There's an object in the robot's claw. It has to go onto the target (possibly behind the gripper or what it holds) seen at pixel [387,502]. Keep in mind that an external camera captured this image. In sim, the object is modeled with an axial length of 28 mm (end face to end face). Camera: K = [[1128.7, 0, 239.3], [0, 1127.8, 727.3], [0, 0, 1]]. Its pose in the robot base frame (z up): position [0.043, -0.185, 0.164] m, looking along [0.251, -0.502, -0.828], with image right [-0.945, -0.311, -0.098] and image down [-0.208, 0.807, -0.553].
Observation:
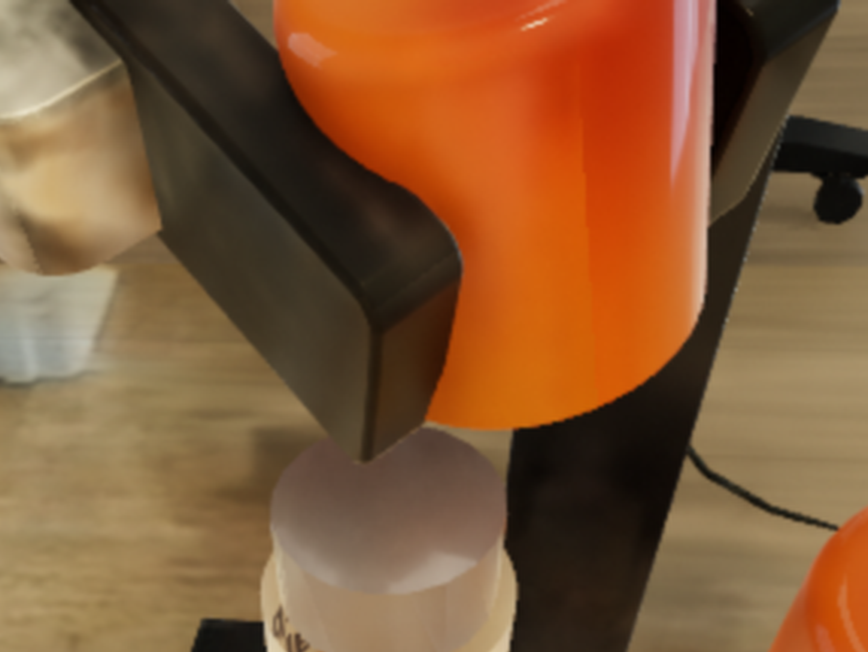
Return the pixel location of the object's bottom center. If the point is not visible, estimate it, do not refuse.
(522, 309)

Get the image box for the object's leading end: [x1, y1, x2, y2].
[357, 199, 704, 434]

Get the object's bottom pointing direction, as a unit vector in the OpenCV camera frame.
[0.30, 0.51, 0.81]

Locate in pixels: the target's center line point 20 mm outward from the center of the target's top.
(389, 313)

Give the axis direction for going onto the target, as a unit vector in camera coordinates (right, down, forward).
[0.10, 0.55, 0.83]

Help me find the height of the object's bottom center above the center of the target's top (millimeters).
17 mm

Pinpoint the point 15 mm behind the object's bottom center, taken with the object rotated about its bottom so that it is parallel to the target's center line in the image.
(547, 119)

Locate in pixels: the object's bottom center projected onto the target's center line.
(389, 344)

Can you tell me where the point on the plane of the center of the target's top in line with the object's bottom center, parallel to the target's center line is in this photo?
(502, 471)

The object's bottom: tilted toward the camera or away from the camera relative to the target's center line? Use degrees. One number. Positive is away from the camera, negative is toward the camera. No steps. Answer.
3

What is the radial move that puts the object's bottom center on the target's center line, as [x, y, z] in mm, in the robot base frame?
[9.2, 6.1, 0.0]

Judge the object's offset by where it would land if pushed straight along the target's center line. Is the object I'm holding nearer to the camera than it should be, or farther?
It's farther than it should be.

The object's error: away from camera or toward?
Away from the camera.

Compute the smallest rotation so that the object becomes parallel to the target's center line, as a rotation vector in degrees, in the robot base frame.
[5, -11, 0]

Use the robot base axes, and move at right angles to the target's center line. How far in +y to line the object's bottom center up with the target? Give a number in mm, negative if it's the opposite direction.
6

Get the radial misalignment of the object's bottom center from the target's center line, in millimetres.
11 mm
